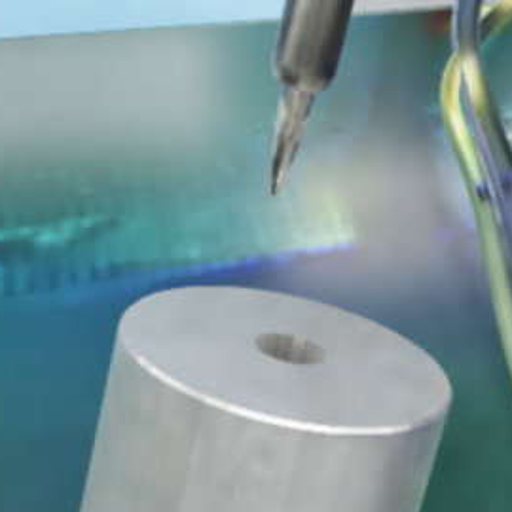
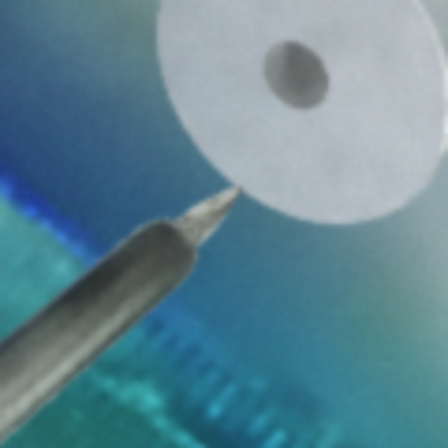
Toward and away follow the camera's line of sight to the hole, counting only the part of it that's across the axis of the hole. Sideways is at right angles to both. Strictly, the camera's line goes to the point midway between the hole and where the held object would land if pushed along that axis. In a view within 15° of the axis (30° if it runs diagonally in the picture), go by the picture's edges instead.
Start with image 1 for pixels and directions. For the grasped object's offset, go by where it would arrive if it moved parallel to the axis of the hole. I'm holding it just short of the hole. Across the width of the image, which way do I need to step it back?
To the right.
